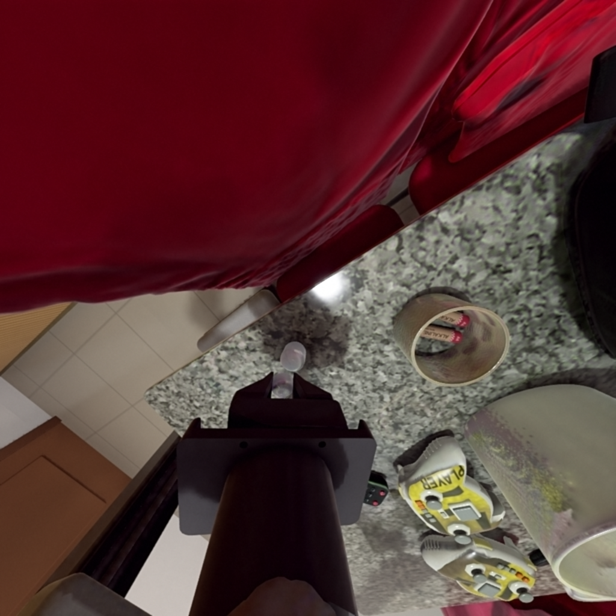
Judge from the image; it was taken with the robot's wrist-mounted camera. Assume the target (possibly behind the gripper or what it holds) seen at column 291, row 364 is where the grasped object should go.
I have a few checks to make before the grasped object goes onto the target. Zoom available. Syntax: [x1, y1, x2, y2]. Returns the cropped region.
[220, 320, 320, 420]
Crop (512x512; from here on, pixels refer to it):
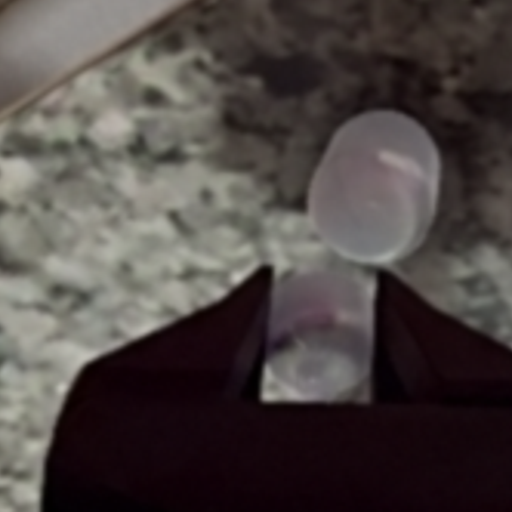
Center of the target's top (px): (363, 227)
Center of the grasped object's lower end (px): (321, 309)
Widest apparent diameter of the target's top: 76 px
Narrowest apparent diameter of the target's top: 64 px
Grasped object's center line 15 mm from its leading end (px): (318, 367)
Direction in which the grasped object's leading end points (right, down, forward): [-0.09, -0.42, 0.91]
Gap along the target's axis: 13.8 mm
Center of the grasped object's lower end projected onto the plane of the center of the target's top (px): (335, 268)
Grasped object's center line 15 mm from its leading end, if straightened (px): (305, 359)
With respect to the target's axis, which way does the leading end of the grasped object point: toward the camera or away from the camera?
Toward
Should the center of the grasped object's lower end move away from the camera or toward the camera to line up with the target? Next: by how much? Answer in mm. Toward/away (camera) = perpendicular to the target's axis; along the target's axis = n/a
12.7 mm toward
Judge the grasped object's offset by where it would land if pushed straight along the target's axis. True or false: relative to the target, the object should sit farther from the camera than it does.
False
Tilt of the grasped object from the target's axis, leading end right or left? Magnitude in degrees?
12° left
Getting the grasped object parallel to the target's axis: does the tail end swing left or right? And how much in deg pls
12° left
